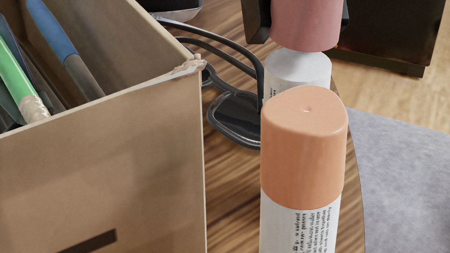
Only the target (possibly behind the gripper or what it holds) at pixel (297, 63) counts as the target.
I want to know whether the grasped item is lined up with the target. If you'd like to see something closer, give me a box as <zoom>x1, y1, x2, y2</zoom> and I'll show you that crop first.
<zoom>240, 0, 370, 130</zoom>
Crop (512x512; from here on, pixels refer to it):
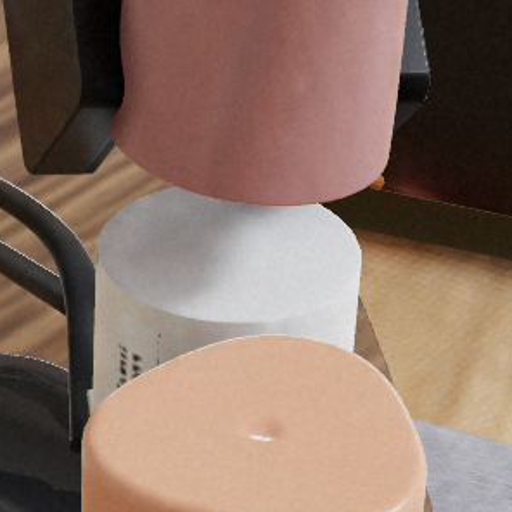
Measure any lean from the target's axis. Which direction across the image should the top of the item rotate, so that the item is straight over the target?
Left
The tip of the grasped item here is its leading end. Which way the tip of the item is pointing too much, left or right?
It points too much to the left.
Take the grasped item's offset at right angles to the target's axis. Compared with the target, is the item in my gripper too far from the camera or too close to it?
It's too close to the camera.
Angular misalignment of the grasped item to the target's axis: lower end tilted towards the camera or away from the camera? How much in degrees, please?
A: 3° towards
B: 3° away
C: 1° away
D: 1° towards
A
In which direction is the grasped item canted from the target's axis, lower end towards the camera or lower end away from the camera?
towards
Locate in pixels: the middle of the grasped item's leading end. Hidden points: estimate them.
(247, 138)
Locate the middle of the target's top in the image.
(228, 249)
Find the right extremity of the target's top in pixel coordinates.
(362, 255)
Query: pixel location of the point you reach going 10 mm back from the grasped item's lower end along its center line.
(262, 45)
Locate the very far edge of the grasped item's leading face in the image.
(250, 75)
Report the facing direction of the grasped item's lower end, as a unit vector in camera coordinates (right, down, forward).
[-0.08, 0.82, 0.57]
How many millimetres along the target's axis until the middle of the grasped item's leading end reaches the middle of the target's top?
14.3 mm
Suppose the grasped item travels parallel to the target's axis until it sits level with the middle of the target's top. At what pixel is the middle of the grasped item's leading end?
(239, 261)
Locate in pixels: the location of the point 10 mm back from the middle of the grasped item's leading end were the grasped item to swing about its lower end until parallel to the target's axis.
(252, 46)
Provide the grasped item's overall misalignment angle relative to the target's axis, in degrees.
6°
